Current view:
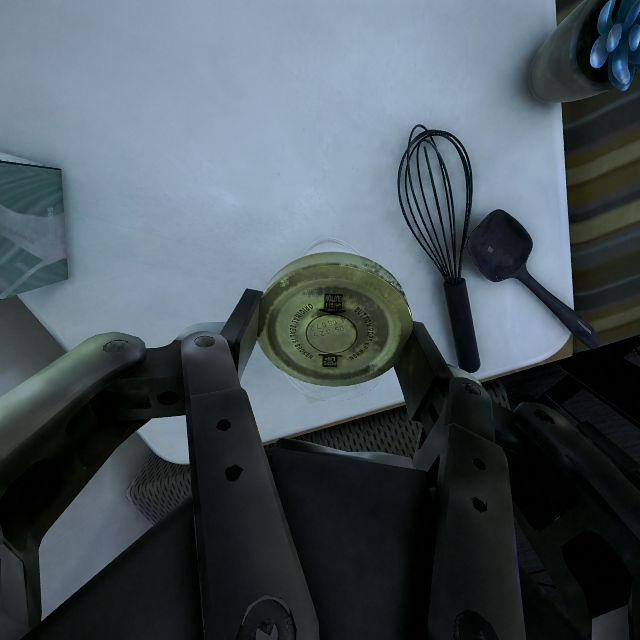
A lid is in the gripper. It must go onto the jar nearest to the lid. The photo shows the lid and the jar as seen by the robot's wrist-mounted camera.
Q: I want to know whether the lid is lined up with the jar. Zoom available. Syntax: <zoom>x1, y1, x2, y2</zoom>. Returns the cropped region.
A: <zoom>180, 140, 540, 500</zoom>
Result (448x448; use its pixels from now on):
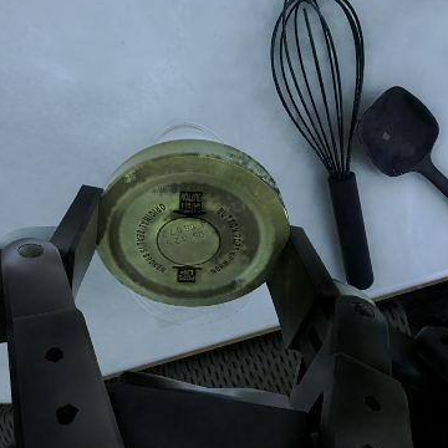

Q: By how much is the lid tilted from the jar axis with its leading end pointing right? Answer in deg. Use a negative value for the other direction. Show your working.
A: Leading end at [189, 224]
10 mm back along its center line: [189, 242]
If it were straight, that would be at [190, 236]
The difference has a component of 1.2 px left
At about 2.99 px/mm, that's 1.2 / 2.99 = 0.4 mm
Its back end leans asin(0.4 / 10) = 2° that way, so its leading end points right
Answer: 2

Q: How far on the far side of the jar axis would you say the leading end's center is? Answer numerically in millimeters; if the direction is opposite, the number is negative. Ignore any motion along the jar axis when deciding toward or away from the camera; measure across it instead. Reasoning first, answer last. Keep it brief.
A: Leading end at [189, 224], jar at [191, 270]
Gap along the axis ≈ 14.2 mm
Pushed straight on, it lands at [189, 210]
Its miss has a component of 60.1 px to the near side
Scale that way ≈ 2.17 px/mm
Offset = 60.1 / 2.17 = 27.7 mm
Answer: -27.7

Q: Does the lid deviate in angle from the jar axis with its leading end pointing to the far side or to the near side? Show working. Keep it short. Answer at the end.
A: If it were straight, the lid would be seen about 23° from end-on
It's seen about 37° from end-on
Its back end leans 37 - 23 = 14° to the far side, so its leading end points to the near side
Answer: near side

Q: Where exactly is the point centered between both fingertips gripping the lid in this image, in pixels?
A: [188, 222]

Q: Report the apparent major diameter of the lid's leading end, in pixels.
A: 185 px

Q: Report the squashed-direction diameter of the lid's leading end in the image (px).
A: 149 px

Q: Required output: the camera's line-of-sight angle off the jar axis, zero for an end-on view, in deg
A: 31 degrees

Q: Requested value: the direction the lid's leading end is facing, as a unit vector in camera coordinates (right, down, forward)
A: [0.06, -0.60, 0.80]
